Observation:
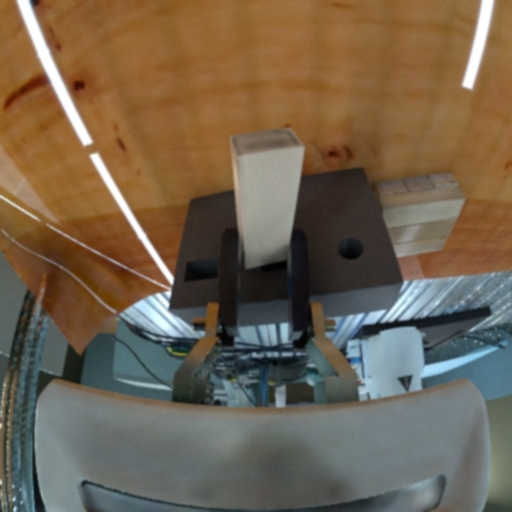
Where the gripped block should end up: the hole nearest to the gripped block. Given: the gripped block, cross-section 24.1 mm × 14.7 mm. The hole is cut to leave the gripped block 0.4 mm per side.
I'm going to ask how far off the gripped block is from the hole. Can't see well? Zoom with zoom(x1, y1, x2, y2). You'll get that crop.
zoom(160, 130, 340, 310)
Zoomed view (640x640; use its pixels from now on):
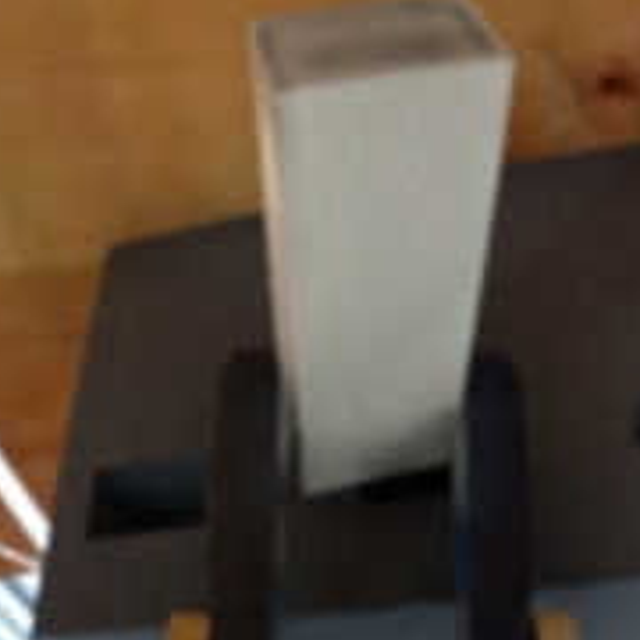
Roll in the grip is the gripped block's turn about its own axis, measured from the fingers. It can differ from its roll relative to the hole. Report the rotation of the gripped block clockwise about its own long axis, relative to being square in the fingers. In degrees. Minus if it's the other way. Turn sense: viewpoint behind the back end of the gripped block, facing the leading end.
-14.3
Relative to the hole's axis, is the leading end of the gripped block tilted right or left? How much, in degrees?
14.2 degrees left
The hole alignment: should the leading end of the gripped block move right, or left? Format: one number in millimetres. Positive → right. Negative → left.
+3.8
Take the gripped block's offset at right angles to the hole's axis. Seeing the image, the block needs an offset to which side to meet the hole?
The right
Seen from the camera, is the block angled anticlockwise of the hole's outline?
Yes
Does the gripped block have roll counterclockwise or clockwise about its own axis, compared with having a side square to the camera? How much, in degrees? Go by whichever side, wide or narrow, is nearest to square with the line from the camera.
17.7 degrees counterclockwise
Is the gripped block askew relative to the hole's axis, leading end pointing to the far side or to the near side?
Far side
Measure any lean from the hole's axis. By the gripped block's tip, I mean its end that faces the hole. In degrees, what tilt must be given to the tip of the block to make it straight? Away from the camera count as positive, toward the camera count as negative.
-6.3°
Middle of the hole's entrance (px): (400, 461)
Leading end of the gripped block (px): (366, 441)
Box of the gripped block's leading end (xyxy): [283, 389, 451, 496]
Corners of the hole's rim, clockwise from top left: (329, 434), (470, 412), (476, 490), (328, 510)
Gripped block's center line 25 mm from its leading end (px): (369, 343)
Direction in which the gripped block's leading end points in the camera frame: [0.00, 0.54, 0.84]
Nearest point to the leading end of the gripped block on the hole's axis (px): (388, 433)
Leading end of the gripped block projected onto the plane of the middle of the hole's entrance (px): (378, 468)
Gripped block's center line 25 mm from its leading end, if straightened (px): (322, 344)
